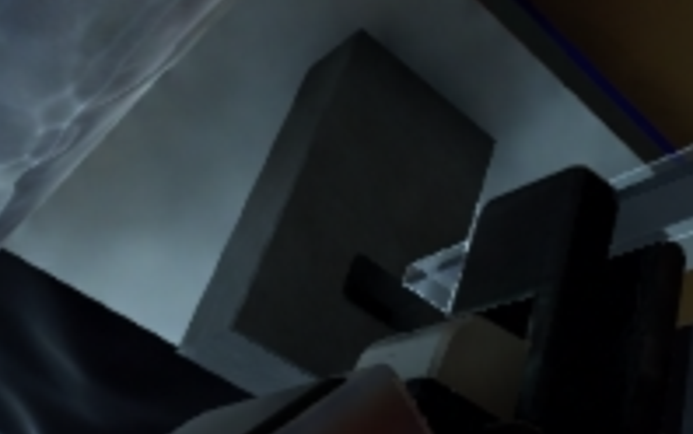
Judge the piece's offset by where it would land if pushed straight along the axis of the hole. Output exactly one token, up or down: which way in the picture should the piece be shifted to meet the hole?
up

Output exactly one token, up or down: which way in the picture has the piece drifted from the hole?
down

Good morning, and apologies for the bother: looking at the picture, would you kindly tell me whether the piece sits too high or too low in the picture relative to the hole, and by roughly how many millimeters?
Too low, by 1.9 mm

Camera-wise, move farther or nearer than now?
Farther

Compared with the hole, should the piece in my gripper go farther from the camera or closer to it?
It should go farther from the camera.
